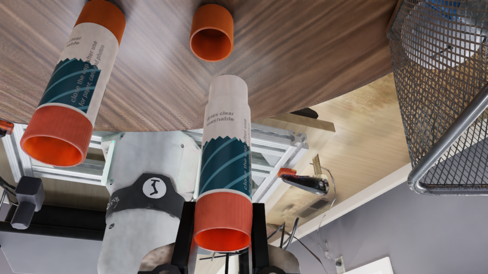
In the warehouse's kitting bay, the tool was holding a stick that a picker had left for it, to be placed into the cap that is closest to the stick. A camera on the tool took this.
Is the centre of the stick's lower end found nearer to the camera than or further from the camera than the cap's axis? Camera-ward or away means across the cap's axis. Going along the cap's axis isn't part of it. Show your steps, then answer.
Leading end at x=228, y=84, cap at x=211, y=45
Gap along the axis ≈ 12.4 mm
Pushed straight in, it lands at x=229, y=71
Its miss has a component of 24.6 px further from the camera
Scale that way ≈ 1.24 px/mm
Offset = 24.6 / 1.24 = 19.8 mm
=> Further
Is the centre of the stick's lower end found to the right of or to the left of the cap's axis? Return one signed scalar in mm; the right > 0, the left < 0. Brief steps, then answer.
Leading end at x=228, y=84, cap at x=211, y=45
Gap along the axis ≈ 12.4 mm
Pushed straight in, it lands at x=229, y=71
Its miss has a component of 19.1 px to the right
Scale that way ≈ 1.62 px/mm
Offset = 19.1 / 1.62 = 11.8 mm
=> 11.8
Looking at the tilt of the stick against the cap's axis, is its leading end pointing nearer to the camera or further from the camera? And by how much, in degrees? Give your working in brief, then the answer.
If it were straight, the stick would be seen about 45° from end-on
It's seen about 41° from end-on
Its back end leans 45 - 41 = 4° nearer to the camera, so its leading end points further from the camera
=> 4 degrees further
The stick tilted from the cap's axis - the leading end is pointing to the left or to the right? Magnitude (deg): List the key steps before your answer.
Leading end at x=228, y=84
50 mm back along its center line: x=226, y=147
If it were straight, that would be at x=227, y=151
The difference has a component of 1.1 px to the left
At about 1.87 px/mm, that's 1.1 / 1.87 = 0.6 mm
Its back end leans asin(0.6 / 50) = 1° that way, so its leading end points to the right
=> 1 degree right
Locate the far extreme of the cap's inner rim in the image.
x=210, y=60
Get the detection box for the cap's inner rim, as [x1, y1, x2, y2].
[191, 28, 231, 60]
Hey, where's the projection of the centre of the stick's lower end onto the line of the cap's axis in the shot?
x=210, y=59
